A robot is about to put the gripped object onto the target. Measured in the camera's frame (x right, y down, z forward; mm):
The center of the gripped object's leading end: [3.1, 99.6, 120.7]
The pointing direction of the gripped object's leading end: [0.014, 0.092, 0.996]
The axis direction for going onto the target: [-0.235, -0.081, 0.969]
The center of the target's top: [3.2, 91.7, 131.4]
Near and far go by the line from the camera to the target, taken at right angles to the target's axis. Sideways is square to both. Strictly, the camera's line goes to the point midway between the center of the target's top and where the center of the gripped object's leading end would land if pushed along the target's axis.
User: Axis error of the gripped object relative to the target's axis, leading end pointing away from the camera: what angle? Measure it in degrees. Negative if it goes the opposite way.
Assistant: +14

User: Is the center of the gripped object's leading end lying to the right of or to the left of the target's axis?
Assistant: left

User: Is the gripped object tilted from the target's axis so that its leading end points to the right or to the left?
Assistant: right

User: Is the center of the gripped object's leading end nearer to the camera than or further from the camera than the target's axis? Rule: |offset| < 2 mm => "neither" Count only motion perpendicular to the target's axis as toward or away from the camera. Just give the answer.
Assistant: further
